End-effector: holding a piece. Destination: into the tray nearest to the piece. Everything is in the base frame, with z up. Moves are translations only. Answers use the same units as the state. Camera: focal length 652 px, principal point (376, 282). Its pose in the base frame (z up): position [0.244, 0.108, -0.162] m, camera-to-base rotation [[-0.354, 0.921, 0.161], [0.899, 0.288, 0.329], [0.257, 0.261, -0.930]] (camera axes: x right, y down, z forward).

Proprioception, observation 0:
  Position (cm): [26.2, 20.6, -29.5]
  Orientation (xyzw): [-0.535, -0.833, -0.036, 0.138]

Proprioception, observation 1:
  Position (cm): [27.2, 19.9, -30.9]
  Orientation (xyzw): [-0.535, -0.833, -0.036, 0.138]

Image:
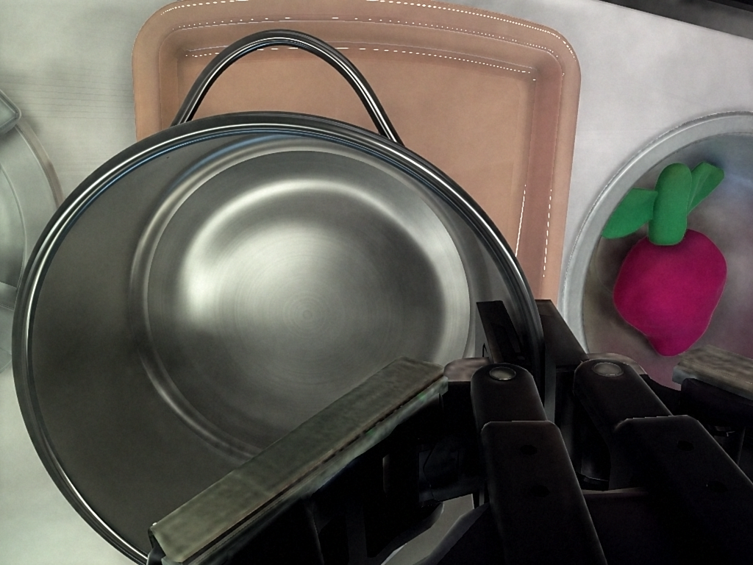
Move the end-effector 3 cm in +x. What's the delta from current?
[3.0, 0.0, 0.0]
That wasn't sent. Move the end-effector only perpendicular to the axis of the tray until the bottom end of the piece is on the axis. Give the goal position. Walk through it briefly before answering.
Now at [27.2, 19.9, -30.9]
Move by [0.4, 2.9, 0.0]
x: 27.2 + 0.4 = 27.6
y: 19.9 + 2.9 = 22.8
z: -30.9 + 0.0 = -30.9
Answer: [27.6, 22.8, -30.9]
